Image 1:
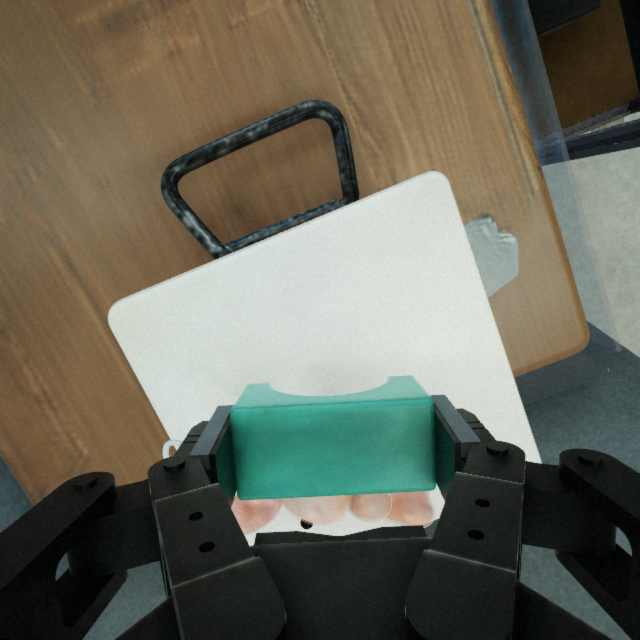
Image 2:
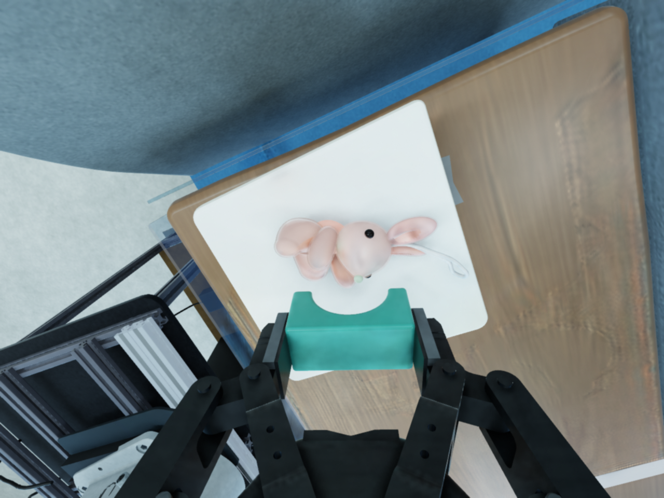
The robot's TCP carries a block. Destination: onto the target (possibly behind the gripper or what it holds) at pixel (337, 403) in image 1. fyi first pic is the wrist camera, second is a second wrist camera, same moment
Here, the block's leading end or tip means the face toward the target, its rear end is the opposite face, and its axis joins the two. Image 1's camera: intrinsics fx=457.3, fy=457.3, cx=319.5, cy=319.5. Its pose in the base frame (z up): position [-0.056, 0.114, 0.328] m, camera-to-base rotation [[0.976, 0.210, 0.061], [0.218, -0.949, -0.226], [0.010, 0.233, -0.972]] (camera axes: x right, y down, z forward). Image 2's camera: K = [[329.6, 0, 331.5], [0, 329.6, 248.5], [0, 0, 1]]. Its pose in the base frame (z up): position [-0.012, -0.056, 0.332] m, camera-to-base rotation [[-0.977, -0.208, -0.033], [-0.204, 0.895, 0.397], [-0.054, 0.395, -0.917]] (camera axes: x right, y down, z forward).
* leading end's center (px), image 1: x=331, y=417
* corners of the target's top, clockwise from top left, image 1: x=98, y=310, x=443, y=163, x=550, y=486, x=252, y=593
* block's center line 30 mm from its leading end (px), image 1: x=334, y=451
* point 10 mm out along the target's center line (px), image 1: x=338, y=413
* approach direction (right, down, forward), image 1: [-0.01, -0.23, 0.97]
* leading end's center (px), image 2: x=350, y=309
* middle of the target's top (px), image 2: x=344, y=269
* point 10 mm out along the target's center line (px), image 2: x=344, y=276
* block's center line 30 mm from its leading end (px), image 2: x=350, y=350
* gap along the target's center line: 32.0 mm
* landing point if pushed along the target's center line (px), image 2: x=350, y=281
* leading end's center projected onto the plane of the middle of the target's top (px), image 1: x=328, y=384
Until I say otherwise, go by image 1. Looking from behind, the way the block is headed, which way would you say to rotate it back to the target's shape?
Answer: Counterclockwise.
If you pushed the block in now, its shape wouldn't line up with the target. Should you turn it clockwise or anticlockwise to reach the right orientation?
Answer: Turn it anticlockwise.
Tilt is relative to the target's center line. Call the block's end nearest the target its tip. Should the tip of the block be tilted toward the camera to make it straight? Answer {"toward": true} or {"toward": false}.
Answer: {"toward": true}
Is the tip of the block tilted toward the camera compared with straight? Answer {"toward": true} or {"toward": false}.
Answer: {"toward": false}
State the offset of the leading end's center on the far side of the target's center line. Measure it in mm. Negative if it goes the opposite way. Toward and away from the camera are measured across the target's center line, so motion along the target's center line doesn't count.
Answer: -8.9
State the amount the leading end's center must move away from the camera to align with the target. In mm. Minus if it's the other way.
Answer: +8.9
